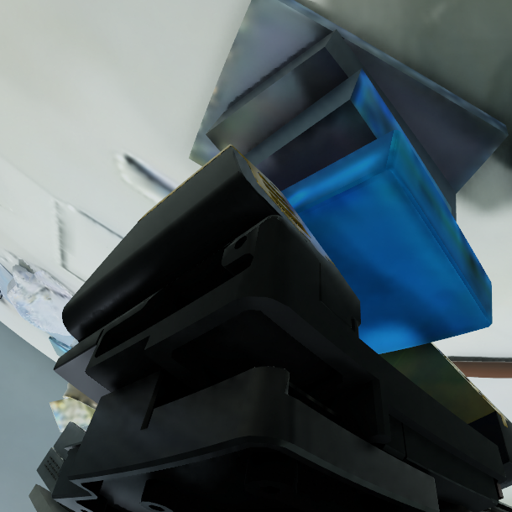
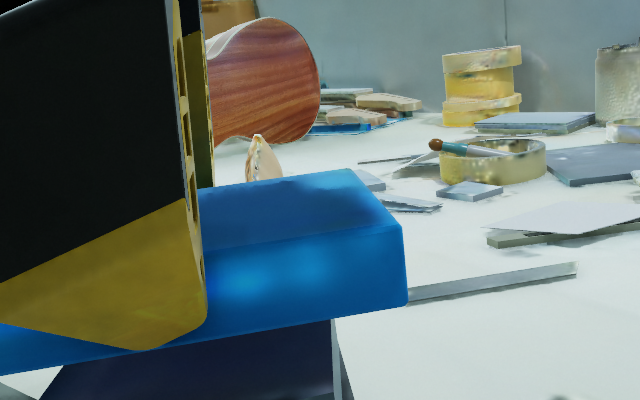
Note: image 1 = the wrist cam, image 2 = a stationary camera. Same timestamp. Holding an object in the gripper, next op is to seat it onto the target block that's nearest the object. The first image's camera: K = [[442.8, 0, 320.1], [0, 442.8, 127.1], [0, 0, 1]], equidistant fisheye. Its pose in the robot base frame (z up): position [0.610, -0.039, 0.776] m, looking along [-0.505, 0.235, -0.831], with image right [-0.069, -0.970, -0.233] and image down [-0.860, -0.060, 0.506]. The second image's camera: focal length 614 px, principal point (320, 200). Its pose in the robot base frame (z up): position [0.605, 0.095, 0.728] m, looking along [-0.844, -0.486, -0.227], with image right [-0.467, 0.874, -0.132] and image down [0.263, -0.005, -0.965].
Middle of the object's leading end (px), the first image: (331, 261)
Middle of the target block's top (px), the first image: (326, 222)
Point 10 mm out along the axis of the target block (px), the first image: (319, 241)
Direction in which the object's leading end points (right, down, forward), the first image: [0.25, -0.50, 0.83]
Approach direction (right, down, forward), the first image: [0.23, -0.51, 0.83]
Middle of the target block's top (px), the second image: (199, 349)
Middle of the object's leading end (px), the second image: (191, 289)
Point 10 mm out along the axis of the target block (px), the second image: (192, 312)
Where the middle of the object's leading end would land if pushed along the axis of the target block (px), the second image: (200, 337)
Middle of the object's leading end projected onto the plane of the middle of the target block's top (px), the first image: (339, 235)

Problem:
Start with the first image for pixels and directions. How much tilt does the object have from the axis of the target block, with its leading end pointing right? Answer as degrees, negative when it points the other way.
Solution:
1

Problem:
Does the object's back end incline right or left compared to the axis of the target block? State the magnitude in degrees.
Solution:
Left, 1°

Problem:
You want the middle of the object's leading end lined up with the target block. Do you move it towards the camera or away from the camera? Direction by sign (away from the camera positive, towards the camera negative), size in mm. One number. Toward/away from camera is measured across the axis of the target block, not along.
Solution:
-4.6

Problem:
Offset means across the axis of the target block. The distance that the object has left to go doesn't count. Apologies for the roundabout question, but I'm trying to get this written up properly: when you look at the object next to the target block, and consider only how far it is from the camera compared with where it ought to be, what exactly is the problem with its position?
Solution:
It's too far from the camera

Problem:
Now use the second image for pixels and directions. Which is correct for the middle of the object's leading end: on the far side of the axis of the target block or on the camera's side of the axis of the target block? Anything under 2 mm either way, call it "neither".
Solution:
Far side

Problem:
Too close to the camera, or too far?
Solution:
Too far.

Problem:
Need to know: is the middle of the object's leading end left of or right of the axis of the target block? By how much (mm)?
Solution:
Right, 0.8 mm
